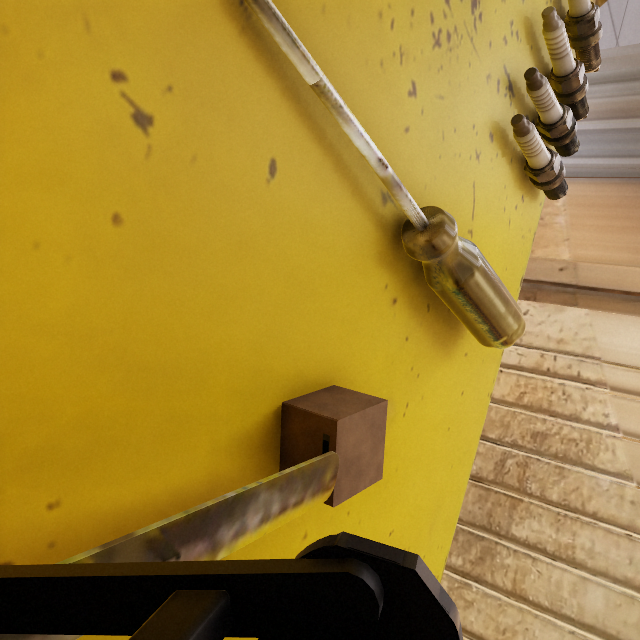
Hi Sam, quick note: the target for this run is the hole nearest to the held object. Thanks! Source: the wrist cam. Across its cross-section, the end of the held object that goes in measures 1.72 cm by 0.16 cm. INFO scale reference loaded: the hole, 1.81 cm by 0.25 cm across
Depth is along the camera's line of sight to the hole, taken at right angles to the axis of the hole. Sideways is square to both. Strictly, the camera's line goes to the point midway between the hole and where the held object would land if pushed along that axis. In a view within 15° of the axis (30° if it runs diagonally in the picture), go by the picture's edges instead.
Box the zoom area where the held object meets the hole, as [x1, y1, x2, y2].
[130, 390, 380, 640]
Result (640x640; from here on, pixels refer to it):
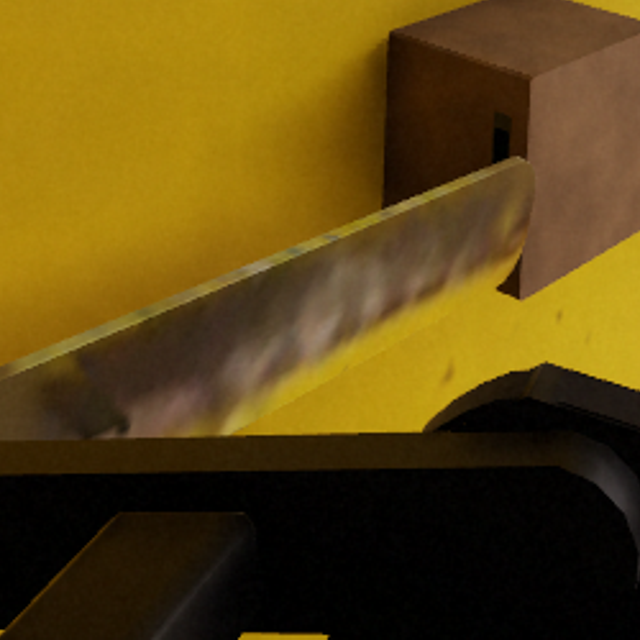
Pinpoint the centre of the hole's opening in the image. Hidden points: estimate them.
(498, 192)
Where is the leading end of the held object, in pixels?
(526, 211)
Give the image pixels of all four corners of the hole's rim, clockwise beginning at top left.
(494, 126), (508, 131), (502, 257), (488, 251)
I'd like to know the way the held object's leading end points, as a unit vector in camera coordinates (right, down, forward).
[0.50, 0.00, 0.86]
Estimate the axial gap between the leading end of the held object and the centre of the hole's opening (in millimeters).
1.1 mm
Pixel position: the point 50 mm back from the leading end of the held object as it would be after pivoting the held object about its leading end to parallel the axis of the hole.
(238, 361)
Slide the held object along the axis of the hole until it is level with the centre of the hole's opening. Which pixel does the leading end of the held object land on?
(531, 208)
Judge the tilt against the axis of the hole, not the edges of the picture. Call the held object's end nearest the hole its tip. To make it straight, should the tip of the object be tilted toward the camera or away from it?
The tip should be tilted 12° toward the camera.
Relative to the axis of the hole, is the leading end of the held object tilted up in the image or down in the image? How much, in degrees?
down, 1°
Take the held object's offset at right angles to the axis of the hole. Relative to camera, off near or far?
Near
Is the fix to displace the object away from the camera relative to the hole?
Yes
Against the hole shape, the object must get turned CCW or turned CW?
CCW
